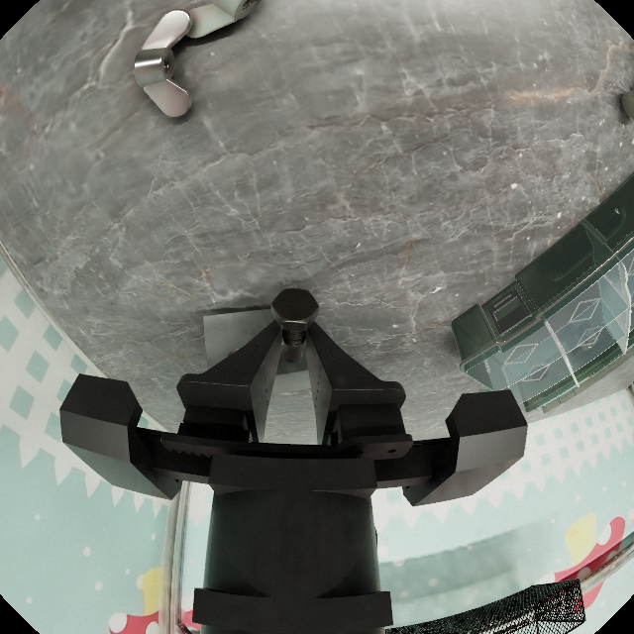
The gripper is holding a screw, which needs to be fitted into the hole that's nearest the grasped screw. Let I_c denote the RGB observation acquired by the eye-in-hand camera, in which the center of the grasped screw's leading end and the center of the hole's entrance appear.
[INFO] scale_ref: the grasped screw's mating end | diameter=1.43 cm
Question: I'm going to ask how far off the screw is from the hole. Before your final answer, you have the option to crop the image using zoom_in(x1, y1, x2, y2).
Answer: zoom_in(230, 280, 330, 380)
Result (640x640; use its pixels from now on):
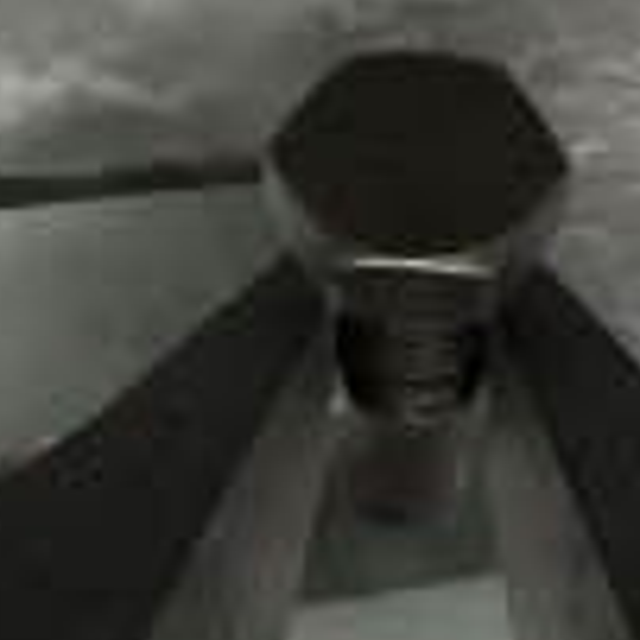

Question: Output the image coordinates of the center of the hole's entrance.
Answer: (389, 458)

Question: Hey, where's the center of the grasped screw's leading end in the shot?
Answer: (411, 371)

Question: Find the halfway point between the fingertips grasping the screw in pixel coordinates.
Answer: (429, 277)

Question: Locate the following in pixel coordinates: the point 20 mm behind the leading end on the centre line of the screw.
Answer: (415, 250)

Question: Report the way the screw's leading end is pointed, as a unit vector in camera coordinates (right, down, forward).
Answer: [-0.08, 0.58, 0.81]

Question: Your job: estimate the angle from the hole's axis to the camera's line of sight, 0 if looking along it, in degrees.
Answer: 36

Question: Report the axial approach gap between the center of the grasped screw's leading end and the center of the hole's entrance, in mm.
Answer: 15.3

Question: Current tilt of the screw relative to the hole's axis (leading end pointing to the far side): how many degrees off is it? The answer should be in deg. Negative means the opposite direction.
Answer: +8

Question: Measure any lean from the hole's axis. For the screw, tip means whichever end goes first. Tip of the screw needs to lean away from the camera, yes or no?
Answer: No

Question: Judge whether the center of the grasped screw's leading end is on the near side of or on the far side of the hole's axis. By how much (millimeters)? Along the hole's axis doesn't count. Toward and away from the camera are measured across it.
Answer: 0.7 mm to the near side

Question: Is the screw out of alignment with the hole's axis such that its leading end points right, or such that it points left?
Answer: Right

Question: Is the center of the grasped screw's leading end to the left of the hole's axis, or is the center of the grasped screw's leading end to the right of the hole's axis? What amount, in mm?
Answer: 0.7 mm right
